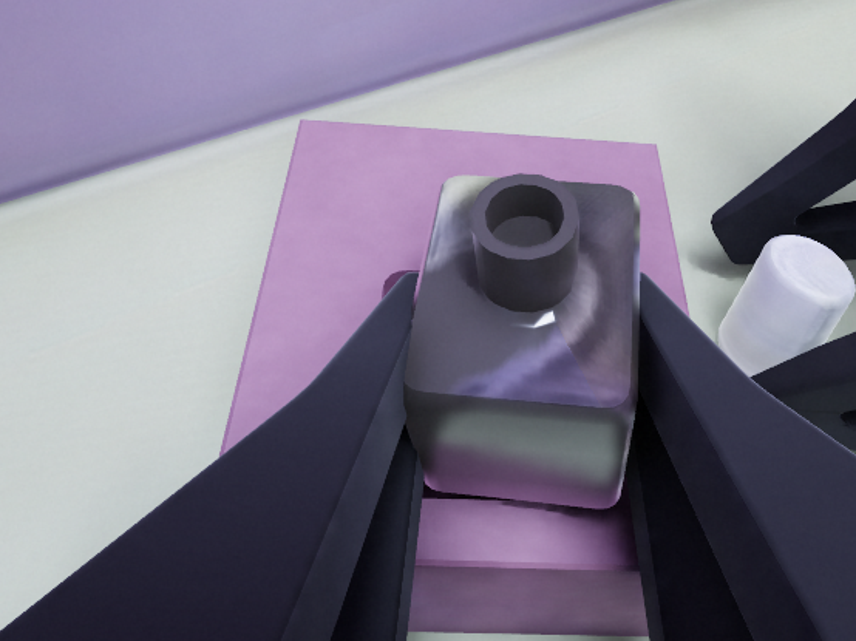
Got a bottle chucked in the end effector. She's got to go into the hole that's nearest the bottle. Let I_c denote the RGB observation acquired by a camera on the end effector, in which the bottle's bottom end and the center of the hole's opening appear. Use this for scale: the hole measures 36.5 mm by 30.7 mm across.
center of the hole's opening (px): [477, 375]
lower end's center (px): [531, 390]
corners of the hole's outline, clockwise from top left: [384, 268], [572, 279], [590, 504], [358, 496]
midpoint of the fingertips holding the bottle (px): [523, 307]
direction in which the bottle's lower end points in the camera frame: [0.00, 0.68, 0.73]
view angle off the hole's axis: 30°
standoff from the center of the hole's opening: 3.1 mm
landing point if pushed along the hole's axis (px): [528, 400]

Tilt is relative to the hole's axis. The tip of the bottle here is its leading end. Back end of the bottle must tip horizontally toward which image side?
Right

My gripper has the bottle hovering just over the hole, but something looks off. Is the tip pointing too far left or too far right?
Too far right.

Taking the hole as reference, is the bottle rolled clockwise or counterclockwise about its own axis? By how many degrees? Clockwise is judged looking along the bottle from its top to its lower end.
clockwise, 7°

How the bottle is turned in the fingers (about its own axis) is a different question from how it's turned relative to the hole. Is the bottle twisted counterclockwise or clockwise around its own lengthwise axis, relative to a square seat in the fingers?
clockwise

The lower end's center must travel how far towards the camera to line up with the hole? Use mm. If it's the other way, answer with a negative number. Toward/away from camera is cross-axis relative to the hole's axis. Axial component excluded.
-2.2

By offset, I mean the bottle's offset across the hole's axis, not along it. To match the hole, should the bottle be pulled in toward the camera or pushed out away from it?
Pushed out

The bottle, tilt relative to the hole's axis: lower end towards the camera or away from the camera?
away

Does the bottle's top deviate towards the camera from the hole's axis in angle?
yes
